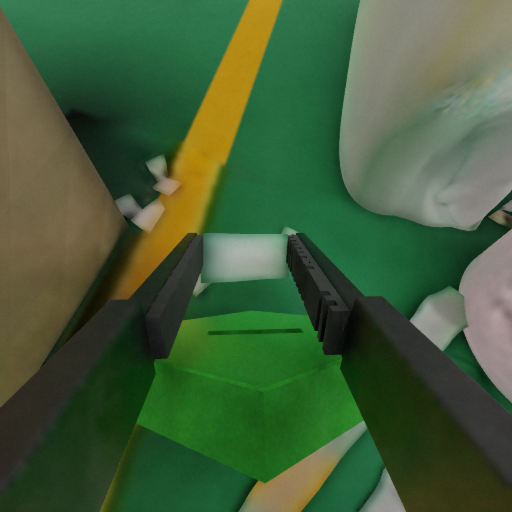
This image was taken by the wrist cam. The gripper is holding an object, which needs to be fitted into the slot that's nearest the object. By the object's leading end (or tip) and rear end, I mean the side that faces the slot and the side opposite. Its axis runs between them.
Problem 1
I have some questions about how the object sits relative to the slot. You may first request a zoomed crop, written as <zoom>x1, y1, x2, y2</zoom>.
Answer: <zoom>130, 210, 340, 420</zoom>
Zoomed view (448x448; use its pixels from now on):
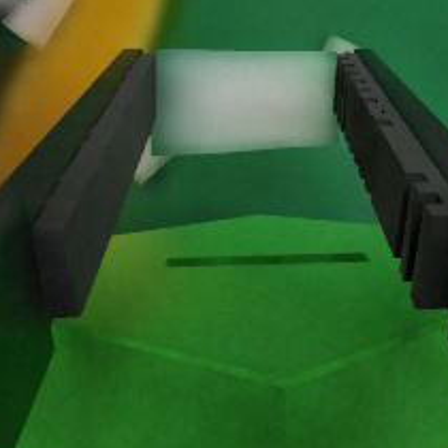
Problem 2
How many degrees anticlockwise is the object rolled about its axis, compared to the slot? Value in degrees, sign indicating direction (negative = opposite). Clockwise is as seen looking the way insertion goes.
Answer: +9
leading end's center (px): (247, 152)
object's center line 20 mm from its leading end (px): (245, 54)
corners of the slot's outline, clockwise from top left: (167, 257), (363, 252), (371, 261), (162, 267)
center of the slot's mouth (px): (267, 259)
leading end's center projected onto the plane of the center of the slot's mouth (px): (248, 263)
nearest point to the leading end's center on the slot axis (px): (265, 151)
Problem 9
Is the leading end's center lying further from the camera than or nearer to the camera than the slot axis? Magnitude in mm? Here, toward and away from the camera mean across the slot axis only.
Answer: nearer, 2.0 mm
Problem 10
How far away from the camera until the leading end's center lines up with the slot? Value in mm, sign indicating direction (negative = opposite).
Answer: +2.0
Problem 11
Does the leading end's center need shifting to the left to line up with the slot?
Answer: no
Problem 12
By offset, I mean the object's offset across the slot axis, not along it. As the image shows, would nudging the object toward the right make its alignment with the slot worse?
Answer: No
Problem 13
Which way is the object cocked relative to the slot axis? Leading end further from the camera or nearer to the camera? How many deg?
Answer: nearer, 1 degree
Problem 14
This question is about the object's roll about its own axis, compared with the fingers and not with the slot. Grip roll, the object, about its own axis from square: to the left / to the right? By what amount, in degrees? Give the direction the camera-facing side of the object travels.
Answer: right, 9 degrees
